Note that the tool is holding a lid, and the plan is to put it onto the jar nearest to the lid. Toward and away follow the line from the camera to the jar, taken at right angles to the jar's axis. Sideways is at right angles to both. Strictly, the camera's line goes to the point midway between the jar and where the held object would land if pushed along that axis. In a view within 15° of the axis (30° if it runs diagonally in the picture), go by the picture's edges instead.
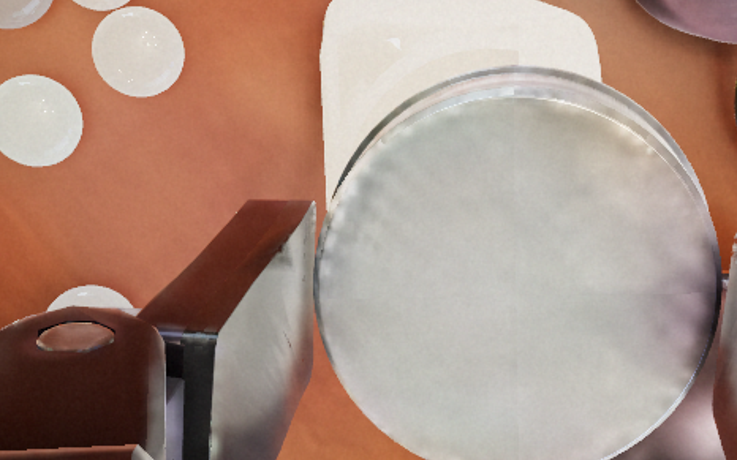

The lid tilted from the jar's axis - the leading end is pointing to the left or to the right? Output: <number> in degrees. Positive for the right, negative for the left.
9
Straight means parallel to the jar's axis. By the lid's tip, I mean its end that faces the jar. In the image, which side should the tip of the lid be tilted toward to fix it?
Left
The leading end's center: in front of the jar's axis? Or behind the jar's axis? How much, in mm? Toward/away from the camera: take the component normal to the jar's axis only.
Behind, 2 mm
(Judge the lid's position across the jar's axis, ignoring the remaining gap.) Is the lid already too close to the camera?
No
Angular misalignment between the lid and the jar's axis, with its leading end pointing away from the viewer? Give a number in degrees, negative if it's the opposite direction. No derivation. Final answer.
5
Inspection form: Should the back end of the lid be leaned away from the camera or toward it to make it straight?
The back end should be leaned 5° away from the camera.
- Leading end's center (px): (516, 260)
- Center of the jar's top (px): (486, 192)
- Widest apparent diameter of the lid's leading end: 387 px
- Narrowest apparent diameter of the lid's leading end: 373 px
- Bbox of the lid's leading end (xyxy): [324, 64, 710, 438]
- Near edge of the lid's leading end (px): (423, 86)
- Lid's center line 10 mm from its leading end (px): (516, 290)
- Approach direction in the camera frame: [-0.14, -0.24, 0.96]
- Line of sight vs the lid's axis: 18 degrees
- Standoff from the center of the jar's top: 23 mm
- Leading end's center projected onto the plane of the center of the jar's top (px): (487, 205)
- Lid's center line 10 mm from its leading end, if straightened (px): (533, 290)
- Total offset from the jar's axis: 2 mm
